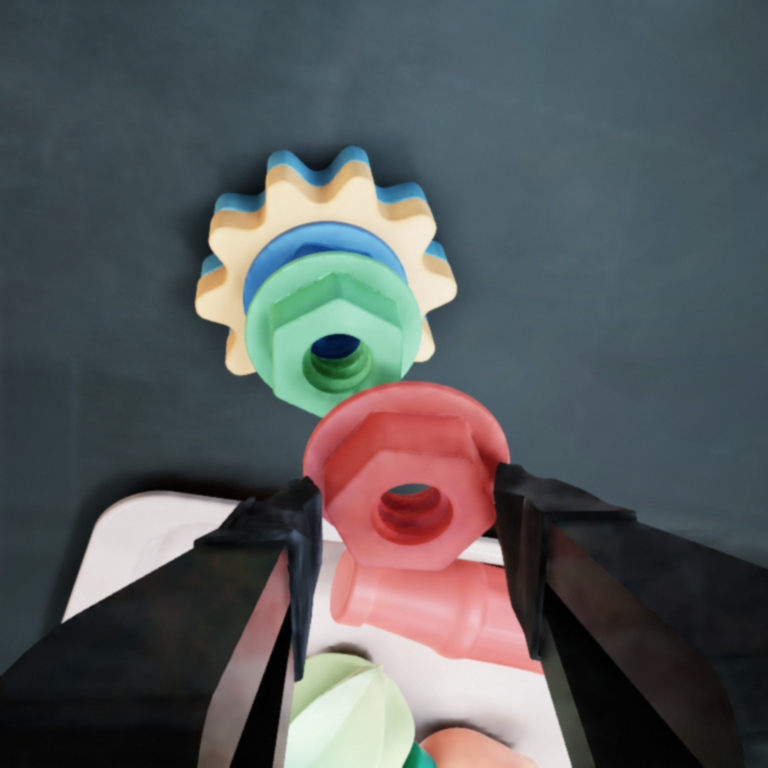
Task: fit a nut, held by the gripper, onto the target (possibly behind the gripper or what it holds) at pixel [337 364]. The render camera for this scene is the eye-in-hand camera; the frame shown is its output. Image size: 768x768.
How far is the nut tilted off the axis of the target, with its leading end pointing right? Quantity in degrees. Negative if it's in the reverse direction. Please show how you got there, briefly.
Leading end at [406, 464]
10 mm back along its center line: [410, 504]
If it were straight, that would be at [413, 503]
The difference has a component of 3.0 px left
At about 6.3 px/mm, that's 3.0 / 6.3 = 0.5 mm
Its tail end leans asin(0.5 / 10) = 3° that way, so its leading end points right
Answer: +3
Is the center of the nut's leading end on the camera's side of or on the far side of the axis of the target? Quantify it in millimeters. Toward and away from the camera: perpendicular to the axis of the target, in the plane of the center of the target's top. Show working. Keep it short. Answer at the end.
Leading end at [406, 464], target at [337, 364]
Gap along the axis ≈ 22.6 mm
Pushed straight on, it lands at [391, 389]
Its miss has a component of 32.7 px away from the camera
Scale that way ≈ 4.49 px/mm
Offset = 32.7 / 4.49 = 7.3 mm
Answer: 7.3 mm to the far side
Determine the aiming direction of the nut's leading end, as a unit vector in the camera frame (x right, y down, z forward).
[-0.05, -0.56, 0.83]
